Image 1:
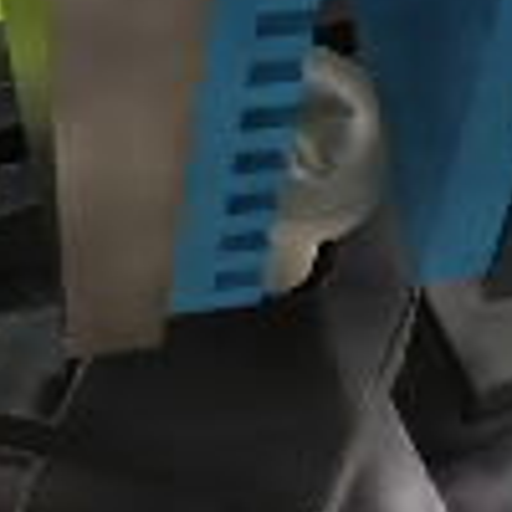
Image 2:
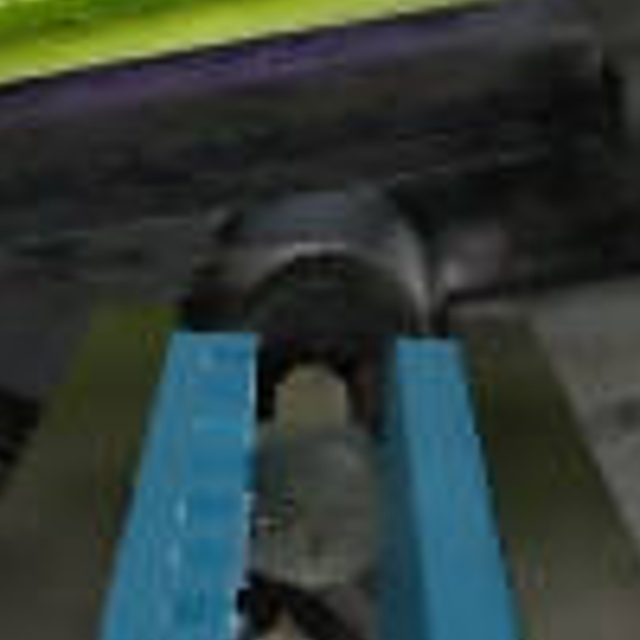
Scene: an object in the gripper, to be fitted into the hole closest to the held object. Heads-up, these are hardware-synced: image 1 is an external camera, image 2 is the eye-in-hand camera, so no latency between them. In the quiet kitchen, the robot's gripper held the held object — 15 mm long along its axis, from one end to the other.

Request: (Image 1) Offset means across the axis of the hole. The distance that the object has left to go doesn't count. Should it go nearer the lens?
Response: No

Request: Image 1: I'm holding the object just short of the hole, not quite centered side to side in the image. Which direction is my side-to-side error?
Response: Leftward.

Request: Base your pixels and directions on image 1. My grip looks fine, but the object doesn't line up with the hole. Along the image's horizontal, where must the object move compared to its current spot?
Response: To the right of it.

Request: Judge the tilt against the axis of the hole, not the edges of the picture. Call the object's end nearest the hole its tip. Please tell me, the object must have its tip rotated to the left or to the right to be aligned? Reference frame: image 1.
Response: To the right.

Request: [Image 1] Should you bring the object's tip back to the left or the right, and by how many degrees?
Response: The right, 2°

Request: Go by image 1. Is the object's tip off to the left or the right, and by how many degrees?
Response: The left, 2°

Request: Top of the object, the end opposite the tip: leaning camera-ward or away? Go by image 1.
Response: Camera-ward
